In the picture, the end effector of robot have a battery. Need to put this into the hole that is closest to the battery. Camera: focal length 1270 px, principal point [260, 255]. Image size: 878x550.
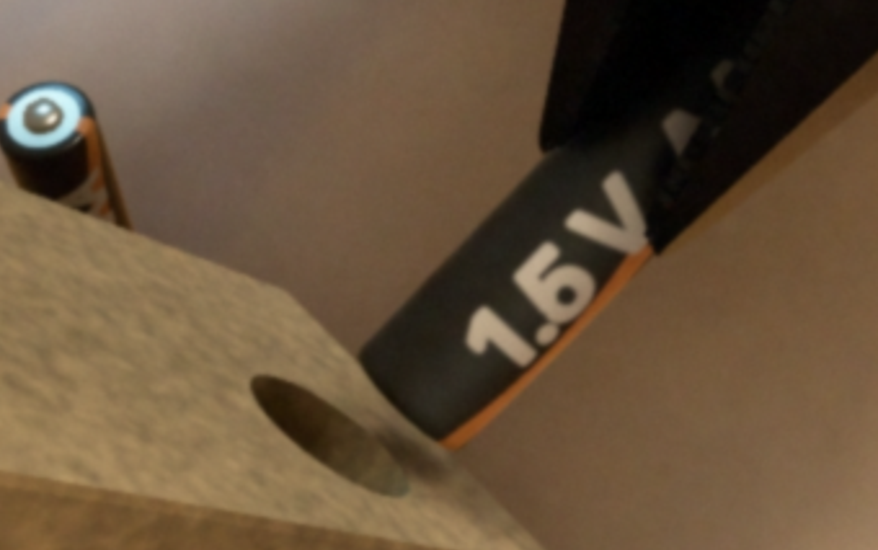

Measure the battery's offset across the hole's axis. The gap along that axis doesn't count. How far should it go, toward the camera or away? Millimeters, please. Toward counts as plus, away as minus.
+6.9 mm

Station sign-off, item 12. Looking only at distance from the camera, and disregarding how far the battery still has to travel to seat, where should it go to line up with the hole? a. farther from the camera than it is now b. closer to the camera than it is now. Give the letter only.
b

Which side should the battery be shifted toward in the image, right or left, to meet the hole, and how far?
Left, 3.0 mm

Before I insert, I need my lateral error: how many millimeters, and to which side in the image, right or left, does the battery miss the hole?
3.0 mm, right

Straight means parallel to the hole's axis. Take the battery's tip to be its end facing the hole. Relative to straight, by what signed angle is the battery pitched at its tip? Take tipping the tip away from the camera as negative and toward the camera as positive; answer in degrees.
+4°

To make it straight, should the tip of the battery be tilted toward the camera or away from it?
The tip should be tilted 4° away from the camera.

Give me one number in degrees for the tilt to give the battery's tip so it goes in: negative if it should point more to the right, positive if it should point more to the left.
-8°

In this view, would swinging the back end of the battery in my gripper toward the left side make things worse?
No
